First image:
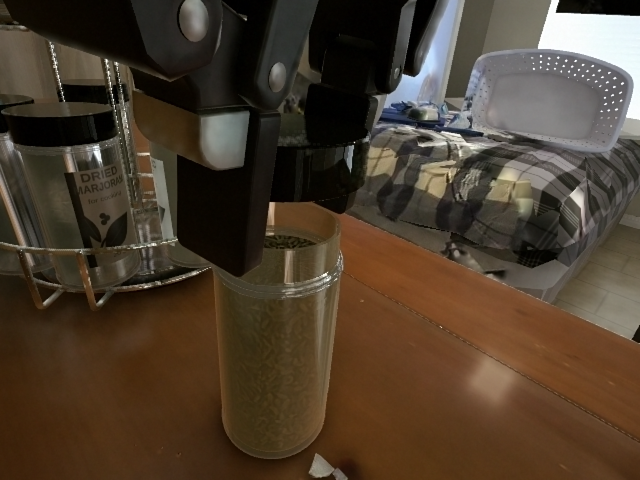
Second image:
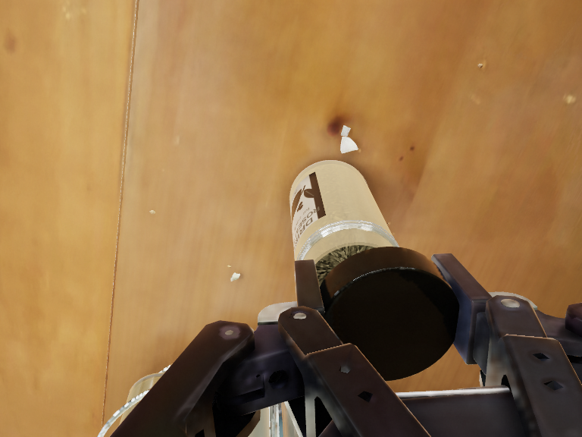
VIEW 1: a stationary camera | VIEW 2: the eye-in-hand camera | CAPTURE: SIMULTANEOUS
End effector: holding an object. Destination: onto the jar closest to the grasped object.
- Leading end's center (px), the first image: [285, 173]
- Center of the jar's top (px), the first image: [279, 221]
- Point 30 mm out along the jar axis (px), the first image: [282, 123]
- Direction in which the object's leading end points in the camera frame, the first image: [-0.05, 0.89, 0.46]
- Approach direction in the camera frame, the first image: [-0.07, 0.89, 0.45]
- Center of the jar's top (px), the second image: [354, 288]
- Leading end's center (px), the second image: [381, 304]
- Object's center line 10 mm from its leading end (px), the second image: [388, 323]
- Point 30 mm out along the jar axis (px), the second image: [369, 342]
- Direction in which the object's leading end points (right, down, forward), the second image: [-0.06, -0.44, 0.89]
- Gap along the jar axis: 0.0182 m
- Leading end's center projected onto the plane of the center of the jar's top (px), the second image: [370, 275]
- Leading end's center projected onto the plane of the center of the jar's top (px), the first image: [283, 232]
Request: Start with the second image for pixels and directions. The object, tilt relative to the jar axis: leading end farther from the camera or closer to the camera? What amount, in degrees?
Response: 1.1° closer
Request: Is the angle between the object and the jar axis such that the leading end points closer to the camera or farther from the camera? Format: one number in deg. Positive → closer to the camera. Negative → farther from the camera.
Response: +1.1
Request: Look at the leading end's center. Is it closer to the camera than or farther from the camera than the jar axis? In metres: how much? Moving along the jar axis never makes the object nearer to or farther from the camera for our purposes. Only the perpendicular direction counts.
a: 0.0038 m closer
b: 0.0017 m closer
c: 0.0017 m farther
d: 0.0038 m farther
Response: a
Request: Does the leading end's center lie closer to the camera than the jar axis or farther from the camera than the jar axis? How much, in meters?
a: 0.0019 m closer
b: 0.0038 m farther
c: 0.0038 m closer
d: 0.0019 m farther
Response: c
